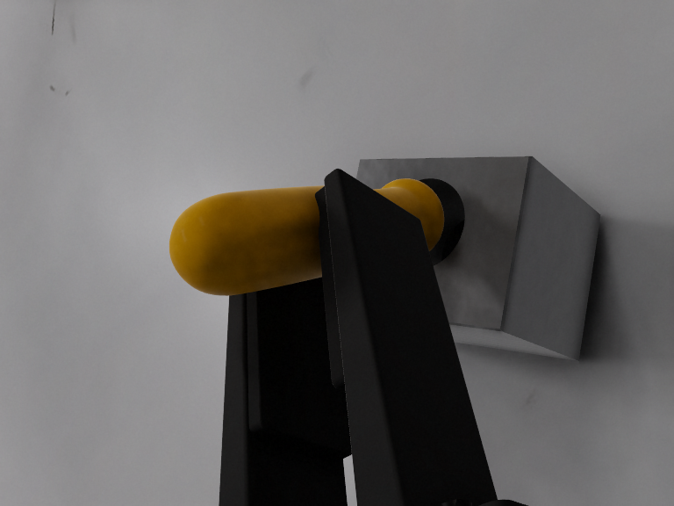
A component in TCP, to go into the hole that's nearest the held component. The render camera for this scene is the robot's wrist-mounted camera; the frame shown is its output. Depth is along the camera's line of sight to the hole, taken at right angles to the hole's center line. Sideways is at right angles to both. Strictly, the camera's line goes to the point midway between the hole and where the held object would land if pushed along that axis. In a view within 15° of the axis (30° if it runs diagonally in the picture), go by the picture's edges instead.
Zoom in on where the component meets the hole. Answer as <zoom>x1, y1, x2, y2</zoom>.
<zoom>170, 10, 490, 330</zoom>
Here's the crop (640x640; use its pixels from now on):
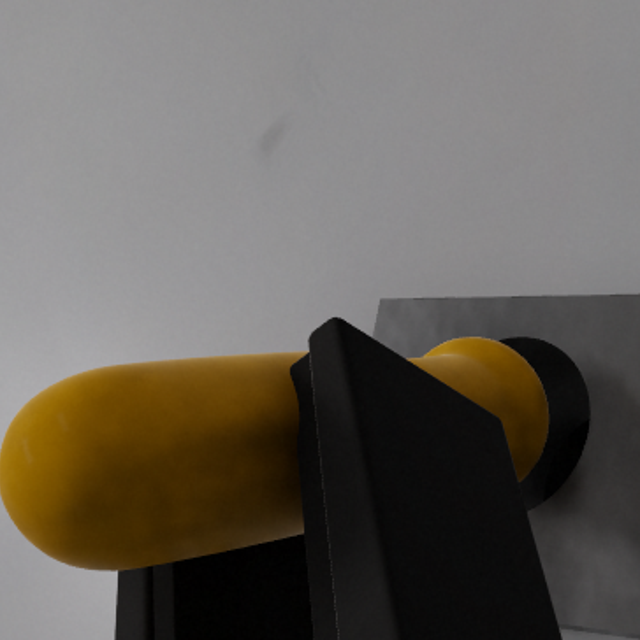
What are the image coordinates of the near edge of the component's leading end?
(548, 447)
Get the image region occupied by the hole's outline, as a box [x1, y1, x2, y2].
[425, 337, 589, 519]
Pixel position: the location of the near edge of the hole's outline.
(576, 465)
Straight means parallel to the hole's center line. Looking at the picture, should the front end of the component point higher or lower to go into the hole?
lower
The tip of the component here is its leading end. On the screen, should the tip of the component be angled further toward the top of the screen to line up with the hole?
No
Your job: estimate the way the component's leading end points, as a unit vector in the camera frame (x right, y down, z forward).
[0.55, -0.10, 0.83]
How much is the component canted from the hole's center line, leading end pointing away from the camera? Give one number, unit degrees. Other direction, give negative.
+13
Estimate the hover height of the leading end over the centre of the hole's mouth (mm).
5.3 mm
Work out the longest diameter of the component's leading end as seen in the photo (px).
159 px
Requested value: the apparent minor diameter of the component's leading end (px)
140 px
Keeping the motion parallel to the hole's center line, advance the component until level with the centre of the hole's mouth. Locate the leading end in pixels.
(503, 428)
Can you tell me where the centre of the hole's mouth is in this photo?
(504, 427)
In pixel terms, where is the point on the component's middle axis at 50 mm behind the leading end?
(230, 452)
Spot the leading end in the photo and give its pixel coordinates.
(480, 416)
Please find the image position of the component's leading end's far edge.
(416, 387)
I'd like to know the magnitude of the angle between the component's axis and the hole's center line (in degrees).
20°
